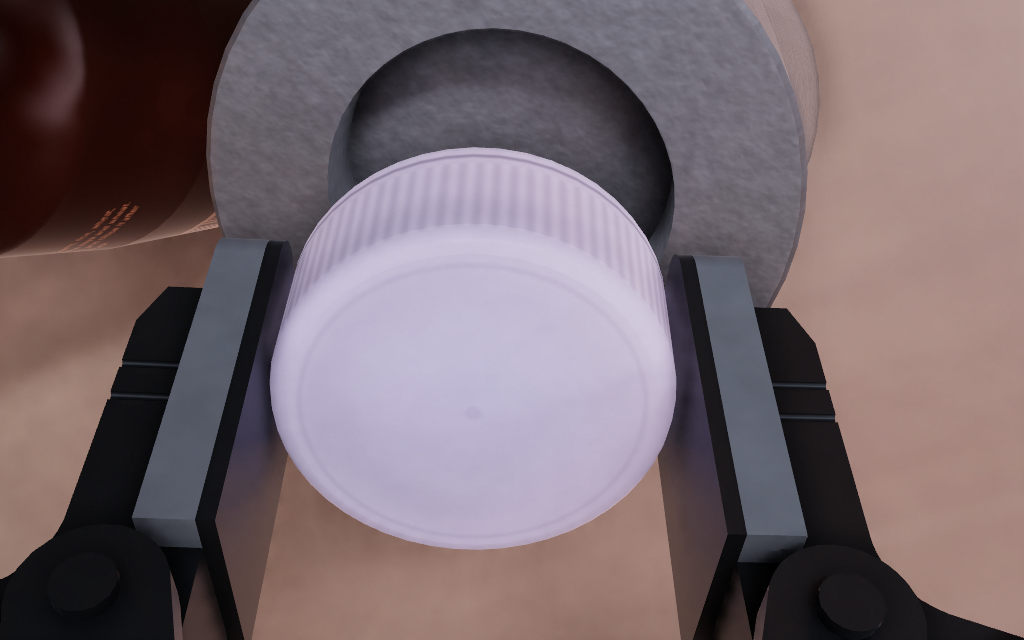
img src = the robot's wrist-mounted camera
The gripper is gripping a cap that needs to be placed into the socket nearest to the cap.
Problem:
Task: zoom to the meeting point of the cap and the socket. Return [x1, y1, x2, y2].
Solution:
[250, 0, 870, 620]
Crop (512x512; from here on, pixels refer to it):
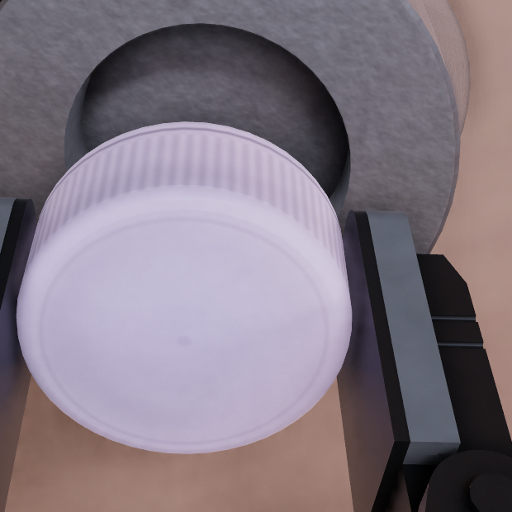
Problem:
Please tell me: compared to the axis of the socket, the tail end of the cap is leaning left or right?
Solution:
Right
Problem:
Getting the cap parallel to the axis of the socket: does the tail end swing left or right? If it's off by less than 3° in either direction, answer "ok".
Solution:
Left
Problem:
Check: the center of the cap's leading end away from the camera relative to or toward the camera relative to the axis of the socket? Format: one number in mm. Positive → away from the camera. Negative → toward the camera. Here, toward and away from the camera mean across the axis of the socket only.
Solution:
6.2
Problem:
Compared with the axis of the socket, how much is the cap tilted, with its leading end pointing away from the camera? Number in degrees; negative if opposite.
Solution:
-1
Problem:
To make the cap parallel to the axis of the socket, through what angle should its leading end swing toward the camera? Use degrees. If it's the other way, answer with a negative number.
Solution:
-1
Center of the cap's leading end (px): [189, 256]
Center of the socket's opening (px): [205, 166]
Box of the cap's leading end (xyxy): [37, 118, 340, 370]
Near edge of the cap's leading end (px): [228, 121]
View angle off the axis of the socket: 26°
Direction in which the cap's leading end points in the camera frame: [-0.01, -0.56, 0.83]
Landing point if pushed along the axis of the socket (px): [203, 204]
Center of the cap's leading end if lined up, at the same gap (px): [190, 215]
